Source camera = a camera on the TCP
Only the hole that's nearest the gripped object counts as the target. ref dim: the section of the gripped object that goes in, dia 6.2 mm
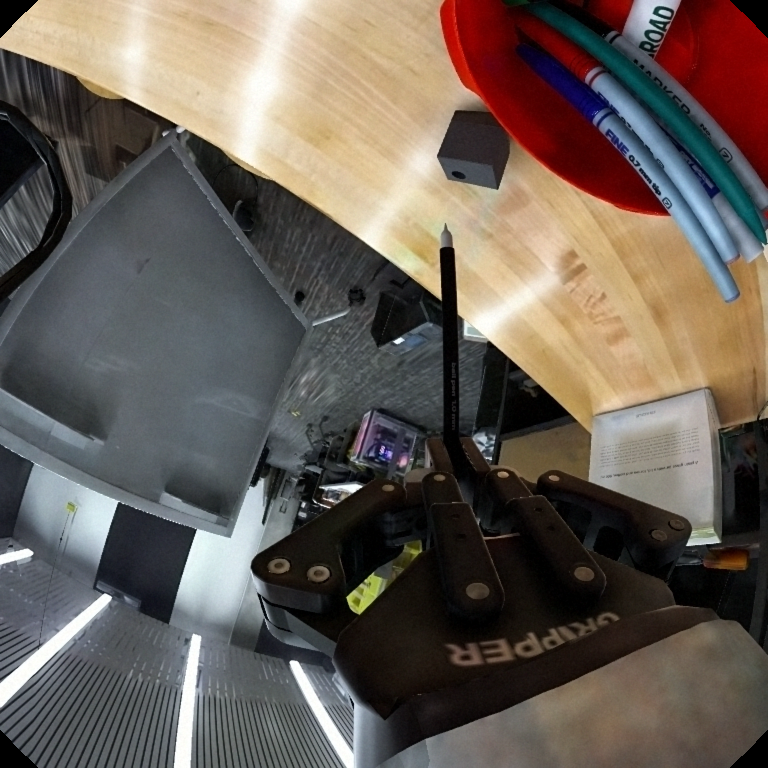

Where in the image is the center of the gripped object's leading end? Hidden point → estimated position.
(445, 223)
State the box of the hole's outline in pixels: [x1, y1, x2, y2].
[451, 171, 465, 179]
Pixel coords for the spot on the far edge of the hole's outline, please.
(457, 178)
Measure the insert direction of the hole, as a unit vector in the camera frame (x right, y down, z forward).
[0.34, -0.93, -0.14]
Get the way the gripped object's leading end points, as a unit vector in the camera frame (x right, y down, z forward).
[0.00, -1.00, 0.05]
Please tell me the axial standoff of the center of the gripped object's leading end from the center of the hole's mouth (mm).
31.7 mm
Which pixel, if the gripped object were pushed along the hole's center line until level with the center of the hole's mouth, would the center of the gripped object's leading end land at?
(463, 172)
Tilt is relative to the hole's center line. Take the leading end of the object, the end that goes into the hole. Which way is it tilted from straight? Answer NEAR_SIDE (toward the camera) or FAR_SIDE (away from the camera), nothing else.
FAR_SIDE
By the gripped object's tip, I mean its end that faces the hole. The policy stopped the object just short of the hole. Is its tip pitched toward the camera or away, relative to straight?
Its tip is pitched away from the camera.
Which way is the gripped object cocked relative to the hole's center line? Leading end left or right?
left
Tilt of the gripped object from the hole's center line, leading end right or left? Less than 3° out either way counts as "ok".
left
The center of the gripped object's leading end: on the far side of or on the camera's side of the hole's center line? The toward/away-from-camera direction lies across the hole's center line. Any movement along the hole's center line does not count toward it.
camera's side
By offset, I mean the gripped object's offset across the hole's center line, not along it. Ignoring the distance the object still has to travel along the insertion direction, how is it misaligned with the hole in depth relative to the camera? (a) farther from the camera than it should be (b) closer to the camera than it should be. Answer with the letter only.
b
